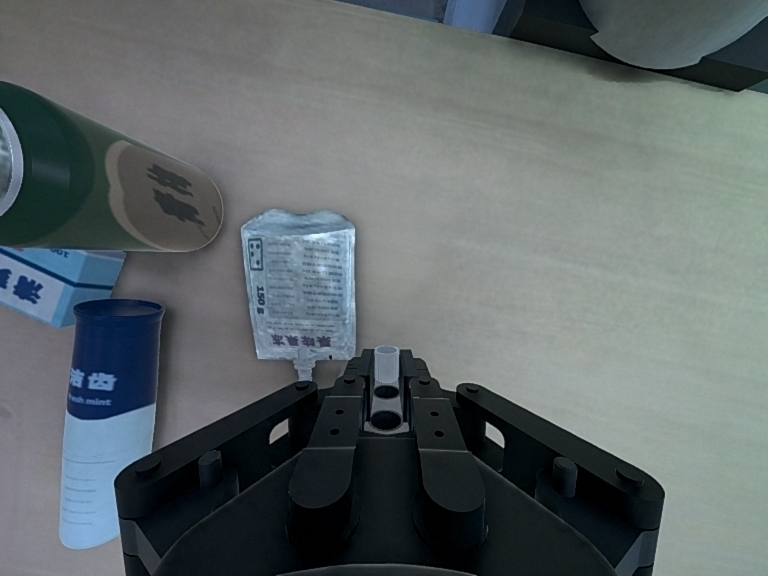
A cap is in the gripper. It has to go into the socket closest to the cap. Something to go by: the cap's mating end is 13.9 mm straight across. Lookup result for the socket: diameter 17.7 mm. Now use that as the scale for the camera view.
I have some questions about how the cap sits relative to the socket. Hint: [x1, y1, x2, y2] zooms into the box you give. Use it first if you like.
[350, 350, 470, 470]
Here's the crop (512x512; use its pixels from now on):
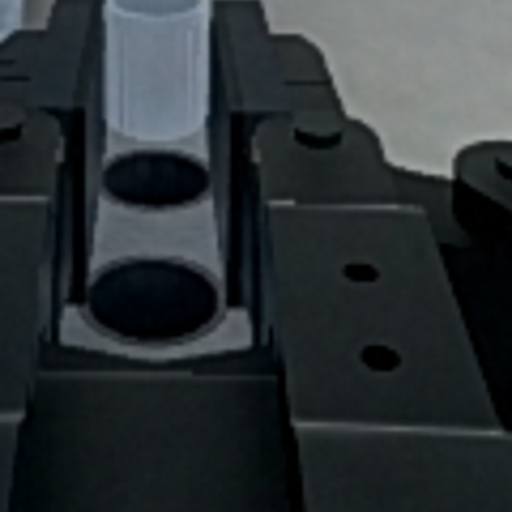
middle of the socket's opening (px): [152, 298]
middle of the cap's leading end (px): [155, 121]
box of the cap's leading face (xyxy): [103, 99, 206, 146]
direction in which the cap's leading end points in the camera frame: [-0.01, 0.99, 0.12]
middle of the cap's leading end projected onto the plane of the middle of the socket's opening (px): [153, 281]
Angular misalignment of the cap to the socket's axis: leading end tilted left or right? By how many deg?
0°
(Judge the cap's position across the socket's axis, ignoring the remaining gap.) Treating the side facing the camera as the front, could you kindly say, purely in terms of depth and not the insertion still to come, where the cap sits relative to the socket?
Behind it
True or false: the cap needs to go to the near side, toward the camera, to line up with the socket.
True
